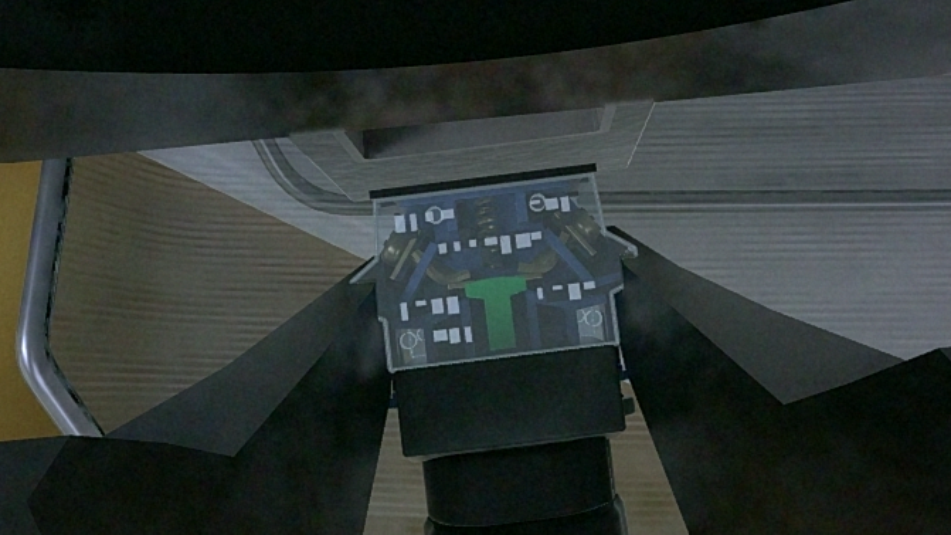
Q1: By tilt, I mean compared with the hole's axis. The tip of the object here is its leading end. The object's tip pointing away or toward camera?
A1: toward
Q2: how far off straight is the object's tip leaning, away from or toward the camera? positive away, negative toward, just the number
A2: -6°
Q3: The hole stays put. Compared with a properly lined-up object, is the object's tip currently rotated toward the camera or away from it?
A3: The tip is rotated 6° toward the camera.
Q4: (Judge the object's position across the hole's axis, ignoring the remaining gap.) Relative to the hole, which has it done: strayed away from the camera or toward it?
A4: toward
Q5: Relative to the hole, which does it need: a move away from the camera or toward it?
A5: away
